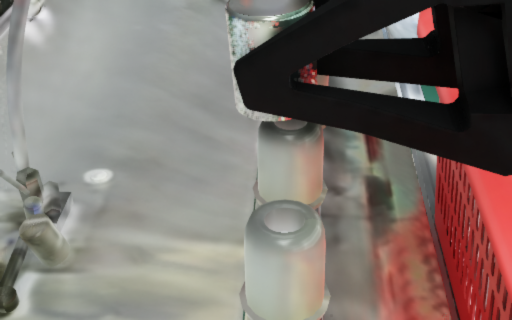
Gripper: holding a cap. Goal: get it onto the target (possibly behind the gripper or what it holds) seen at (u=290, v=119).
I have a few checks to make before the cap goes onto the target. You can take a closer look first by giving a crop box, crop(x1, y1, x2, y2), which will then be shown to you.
crop(170, 0, 400, 230)
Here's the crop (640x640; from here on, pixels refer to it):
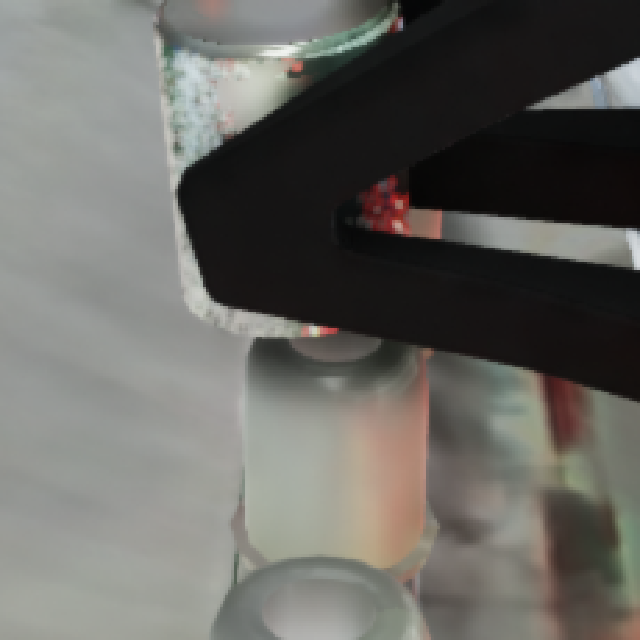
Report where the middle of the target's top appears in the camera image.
(336, 332)
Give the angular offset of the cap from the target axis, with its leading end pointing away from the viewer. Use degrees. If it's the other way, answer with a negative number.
0
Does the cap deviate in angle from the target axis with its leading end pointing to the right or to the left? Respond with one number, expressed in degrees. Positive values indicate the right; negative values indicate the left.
+4
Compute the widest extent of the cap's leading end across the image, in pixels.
230 px
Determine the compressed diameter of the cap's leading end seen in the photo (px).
110 px
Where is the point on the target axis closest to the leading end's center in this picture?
(337, 292)
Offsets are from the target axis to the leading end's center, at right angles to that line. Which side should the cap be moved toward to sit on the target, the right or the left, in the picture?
right
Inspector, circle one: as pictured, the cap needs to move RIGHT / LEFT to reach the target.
Right
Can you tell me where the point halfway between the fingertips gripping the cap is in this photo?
(201, 180)
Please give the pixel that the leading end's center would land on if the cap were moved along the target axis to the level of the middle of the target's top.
(295, 320)
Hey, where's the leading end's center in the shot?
(296, 279)
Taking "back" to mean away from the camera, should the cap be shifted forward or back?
forward
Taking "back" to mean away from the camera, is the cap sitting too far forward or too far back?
too far back
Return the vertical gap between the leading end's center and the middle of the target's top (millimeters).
5.2 mm
